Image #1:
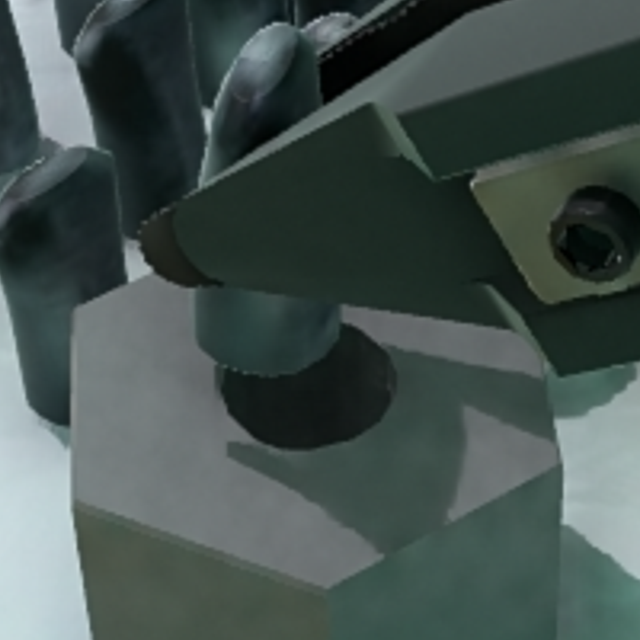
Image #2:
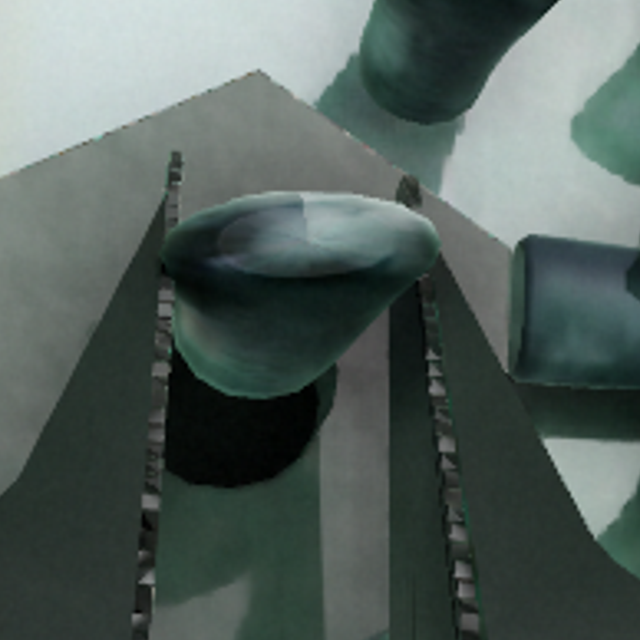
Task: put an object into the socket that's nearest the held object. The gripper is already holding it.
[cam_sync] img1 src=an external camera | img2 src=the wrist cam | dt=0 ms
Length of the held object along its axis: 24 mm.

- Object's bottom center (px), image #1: (266, 329)
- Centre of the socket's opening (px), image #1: (308, 382)
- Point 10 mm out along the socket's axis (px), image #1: (302, 284)
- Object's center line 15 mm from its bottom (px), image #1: (266, 171)
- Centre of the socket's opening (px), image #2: (226, 377)
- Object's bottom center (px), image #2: (257, 308)
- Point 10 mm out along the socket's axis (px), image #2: (232, 355)
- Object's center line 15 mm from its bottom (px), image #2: (284, 272)
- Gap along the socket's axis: 2.7 mm
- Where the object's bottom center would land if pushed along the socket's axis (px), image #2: (254, 315)
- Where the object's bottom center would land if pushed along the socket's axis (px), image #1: (268, 355)
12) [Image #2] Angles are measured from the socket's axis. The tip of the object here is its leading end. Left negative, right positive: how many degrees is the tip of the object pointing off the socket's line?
-3°
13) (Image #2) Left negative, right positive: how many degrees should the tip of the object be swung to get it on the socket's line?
3°
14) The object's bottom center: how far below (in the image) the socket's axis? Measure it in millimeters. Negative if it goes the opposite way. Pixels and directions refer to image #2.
-3.9
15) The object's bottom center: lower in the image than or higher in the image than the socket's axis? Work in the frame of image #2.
Higher
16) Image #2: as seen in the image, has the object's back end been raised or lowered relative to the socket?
it's been lowered.
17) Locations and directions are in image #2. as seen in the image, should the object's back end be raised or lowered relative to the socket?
it should be raised.
